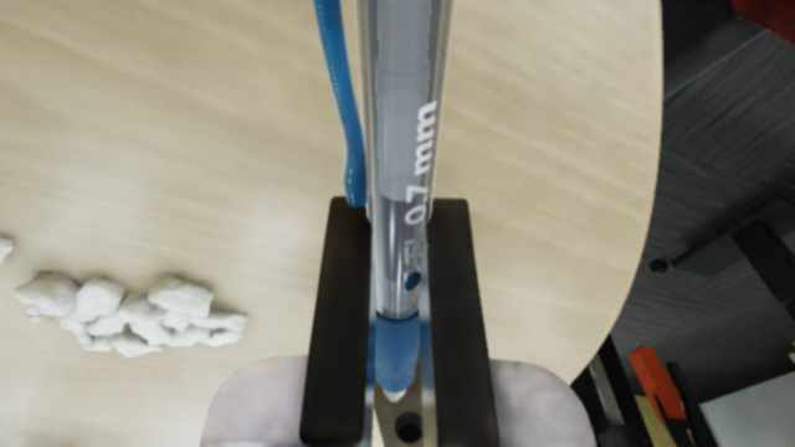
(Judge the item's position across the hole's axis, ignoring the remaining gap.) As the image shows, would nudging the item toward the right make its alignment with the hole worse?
No

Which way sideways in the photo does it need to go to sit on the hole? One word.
right

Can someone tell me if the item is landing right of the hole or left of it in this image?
It's landing left of it.

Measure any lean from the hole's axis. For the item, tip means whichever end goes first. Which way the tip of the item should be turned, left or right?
It should be turned to the right.

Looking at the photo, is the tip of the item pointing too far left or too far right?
It's pointing too far left.

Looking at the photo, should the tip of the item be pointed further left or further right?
It should be pointed further right.

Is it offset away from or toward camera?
Away

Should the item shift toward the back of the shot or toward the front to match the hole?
Toward the front

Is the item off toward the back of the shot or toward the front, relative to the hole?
Toward the back
